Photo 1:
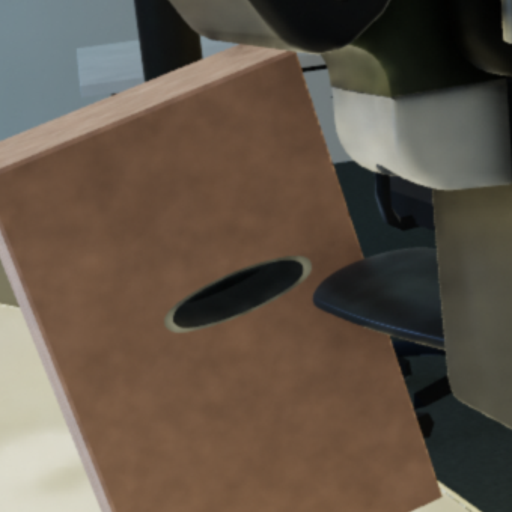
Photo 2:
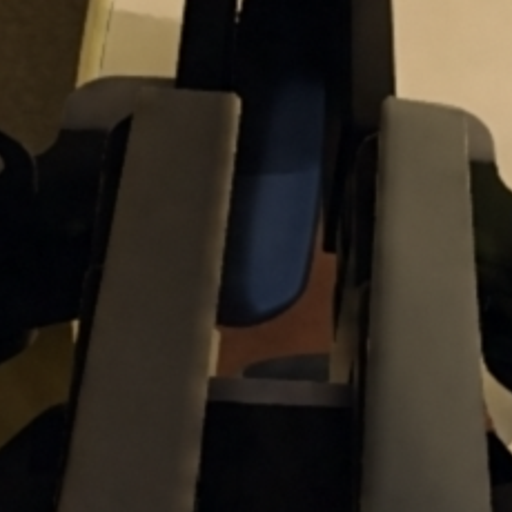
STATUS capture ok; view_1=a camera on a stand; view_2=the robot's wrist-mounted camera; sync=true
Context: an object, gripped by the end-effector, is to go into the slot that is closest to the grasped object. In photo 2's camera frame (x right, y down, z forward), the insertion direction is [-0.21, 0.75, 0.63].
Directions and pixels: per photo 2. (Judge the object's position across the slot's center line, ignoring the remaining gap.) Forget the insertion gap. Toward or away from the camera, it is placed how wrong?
Too much toward the camera

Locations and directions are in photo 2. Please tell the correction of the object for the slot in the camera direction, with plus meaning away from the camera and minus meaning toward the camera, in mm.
+6.9 mm

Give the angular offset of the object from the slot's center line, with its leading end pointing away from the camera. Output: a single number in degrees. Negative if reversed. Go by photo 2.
+5

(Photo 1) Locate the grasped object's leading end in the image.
(350, 271)

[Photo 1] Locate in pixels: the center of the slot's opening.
(238, 293)

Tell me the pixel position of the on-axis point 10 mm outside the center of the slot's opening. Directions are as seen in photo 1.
(258, 308)

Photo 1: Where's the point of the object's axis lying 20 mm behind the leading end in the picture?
(407, 288)

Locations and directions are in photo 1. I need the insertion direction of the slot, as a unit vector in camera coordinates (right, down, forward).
[-0.25, -0.21, 0.95]

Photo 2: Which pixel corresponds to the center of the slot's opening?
(305, 369)

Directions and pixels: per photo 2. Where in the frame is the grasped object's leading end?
(245, 322)

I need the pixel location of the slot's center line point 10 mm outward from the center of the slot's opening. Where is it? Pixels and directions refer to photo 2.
(313, 333)

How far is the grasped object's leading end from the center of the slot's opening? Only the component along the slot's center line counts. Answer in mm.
17.4 mm

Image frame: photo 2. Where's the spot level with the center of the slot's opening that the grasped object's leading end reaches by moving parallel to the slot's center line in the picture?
(233, 387)

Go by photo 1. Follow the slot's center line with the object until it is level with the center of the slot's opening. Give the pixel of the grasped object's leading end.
(310, 248)

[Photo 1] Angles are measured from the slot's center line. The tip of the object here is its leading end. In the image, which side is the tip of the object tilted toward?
Left
